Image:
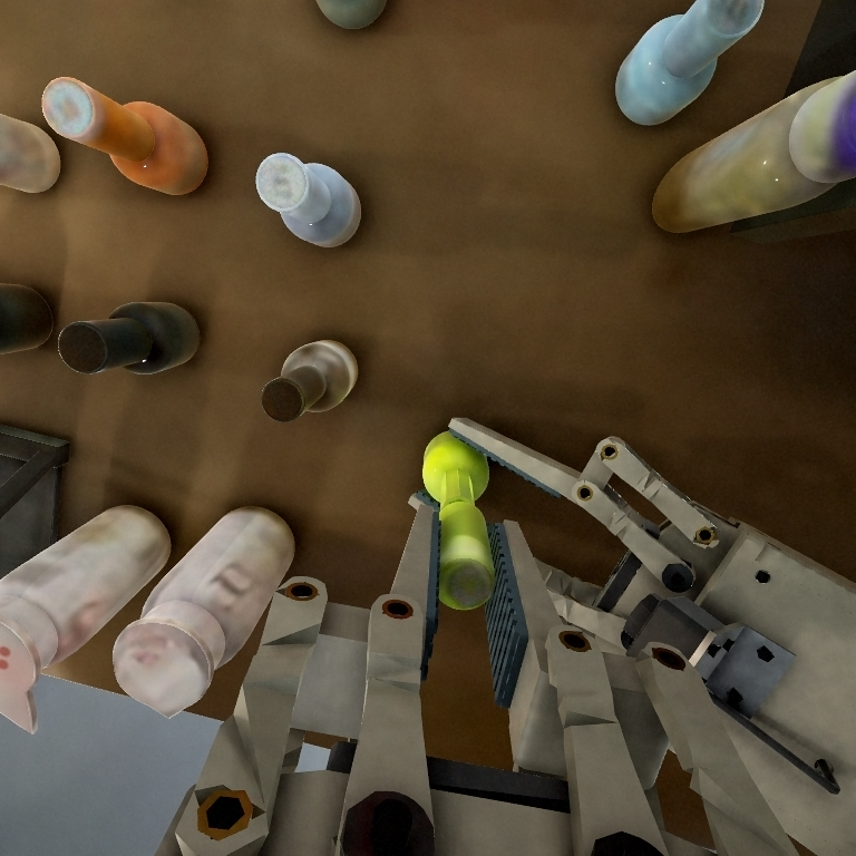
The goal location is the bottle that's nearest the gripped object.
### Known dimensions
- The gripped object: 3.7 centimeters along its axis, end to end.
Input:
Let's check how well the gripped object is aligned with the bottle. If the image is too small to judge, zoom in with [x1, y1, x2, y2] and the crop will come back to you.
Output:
[390, 460, 540, 610]
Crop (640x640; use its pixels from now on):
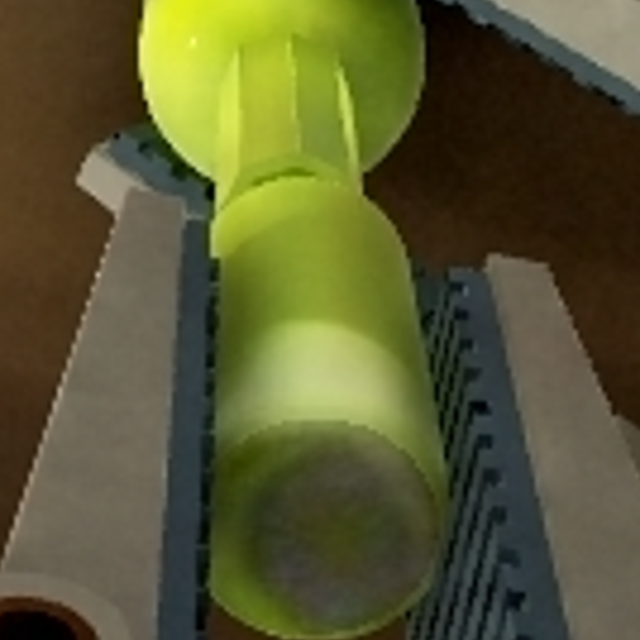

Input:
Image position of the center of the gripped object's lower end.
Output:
(301, 272)

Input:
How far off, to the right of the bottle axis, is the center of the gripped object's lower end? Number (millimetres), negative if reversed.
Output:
0.6

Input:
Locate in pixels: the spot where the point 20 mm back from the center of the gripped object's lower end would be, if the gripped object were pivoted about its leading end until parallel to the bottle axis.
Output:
(307, 394)

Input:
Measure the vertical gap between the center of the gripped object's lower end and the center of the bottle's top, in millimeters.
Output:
17.2

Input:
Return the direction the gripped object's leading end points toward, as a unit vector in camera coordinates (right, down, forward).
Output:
[0.03, -0.26, 0.96]

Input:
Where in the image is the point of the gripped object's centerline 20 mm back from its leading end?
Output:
(308, 398)

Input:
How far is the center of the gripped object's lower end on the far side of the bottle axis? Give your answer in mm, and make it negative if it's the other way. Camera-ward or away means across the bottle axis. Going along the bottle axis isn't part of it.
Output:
-3.1

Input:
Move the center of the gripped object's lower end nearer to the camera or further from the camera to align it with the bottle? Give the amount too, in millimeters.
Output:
3.1 mm further

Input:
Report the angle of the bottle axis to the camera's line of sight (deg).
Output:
23

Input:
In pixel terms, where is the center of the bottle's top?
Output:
(291, 221)

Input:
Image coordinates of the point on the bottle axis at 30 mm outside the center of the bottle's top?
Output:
(299, 386)

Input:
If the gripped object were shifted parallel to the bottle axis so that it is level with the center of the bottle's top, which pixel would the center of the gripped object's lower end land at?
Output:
(296, 187)
